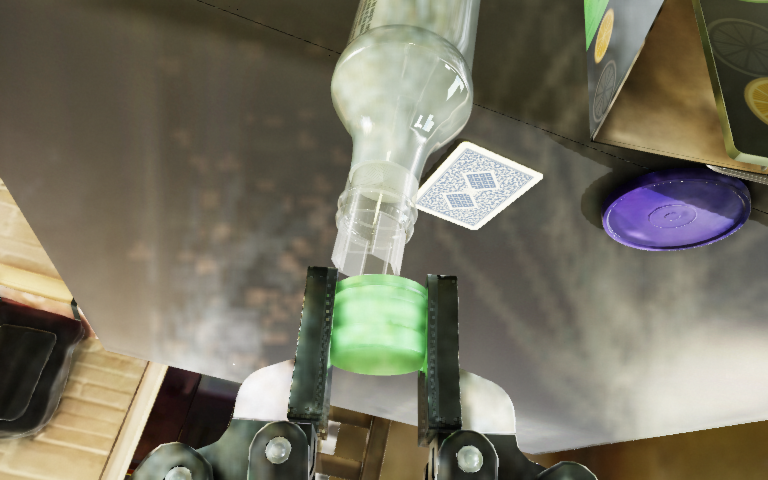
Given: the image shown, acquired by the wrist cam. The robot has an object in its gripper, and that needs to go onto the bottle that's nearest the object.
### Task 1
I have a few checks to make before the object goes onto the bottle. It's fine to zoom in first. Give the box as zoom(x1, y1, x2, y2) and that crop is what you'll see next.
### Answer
zoom(280, 170, 540, 430)
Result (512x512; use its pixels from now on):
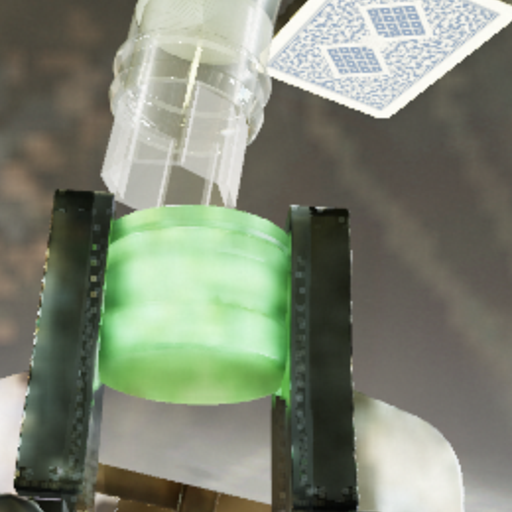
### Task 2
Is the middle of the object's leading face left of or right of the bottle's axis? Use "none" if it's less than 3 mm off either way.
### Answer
right
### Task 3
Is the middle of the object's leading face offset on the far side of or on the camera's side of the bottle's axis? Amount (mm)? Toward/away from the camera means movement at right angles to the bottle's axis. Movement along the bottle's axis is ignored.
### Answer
13.0 mm to the camera's side
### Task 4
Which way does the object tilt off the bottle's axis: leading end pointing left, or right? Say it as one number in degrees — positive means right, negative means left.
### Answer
-8
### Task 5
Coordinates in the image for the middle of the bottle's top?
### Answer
(168, 191)
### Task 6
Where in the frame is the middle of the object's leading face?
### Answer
(196, 246)
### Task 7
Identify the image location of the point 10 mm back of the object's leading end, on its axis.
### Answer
(193, 319)
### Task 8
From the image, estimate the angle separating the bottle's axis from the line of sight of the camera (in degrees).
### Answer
64
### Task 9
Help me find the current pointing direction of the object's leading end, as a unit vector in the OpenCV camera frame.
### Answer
[0.04, -0.87, 0.50]
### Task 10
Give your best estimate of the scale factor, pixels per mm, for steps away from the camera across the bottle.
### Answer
3.0
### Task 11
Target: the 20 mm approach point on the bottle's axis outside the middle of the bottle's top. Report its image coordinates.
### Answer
(141, 319)
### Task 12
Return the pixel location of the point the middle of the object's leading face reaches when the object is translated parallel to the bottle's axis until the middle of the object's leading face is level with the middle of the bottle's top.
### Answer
(213, 157)
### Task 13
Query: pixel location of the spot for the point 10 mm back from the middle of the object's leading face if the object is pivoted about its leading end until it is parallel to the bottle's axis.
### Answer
(183, 318)
